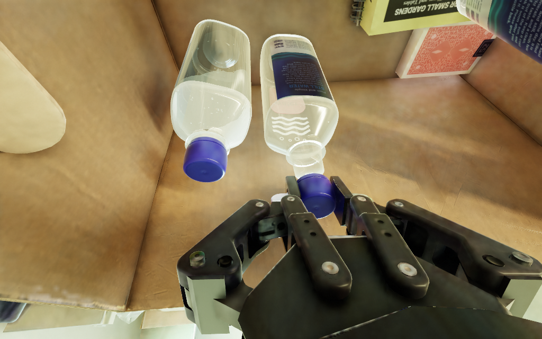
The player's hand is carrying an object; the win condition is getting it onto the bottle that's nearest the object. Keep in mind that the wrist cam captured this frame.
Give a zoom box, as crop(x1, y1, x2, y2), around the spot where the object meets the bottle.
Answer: crop(250, 140, 350, 240)
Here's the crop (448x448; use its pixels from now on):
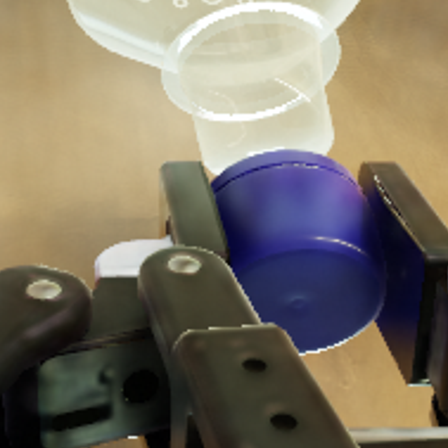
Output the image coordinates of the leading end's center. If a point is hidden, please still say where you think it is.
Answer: (278, 207)
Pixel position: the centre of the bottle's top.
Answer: (267, 147)
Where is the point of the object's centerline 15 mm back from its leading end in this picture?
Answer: (291, 272)
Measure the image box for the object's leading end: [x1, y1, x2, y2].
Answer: [196, 145, 360, 263]
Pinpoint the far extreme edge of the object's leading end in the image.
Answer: (289, 261)
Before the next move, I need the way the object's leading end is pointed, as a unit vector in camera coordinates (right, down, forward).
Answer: [0.00, -0.64, 0.77]
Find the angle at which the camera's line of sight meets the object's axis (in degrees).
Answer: 45
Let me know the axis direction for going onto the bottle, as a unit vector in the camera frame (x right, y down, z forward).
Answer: [-0.07, -0.80, 0.59]
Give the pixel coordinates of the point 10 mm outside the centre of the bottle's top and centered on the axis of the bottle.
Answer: (277, 195)
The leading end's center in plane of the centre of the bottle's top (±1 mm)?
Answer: No
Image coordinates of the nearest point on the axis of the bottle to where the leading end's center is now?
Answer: (276, 189)
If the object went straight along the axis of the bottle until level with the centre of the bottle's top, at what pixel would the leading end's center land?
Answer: (269, 166)
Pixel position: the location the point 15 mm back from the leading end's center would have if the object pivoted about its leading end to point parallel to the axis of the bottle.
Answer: (294, 284)
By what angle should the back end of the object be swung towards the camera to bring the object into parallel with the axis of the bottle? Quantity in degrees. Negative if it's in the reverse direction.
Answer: -14
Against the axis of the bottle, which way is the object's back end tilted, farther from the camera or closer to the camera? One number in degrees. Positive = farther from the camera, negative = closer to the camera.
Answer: -14
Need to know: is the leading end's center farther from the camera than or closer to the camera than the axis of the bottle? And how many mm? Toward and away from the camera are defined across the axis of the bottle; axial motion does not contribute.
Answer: 6.2 mm farther
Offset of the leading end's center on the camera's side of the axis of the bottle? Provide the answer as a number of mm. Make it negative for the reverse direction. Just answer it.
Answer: -6.2
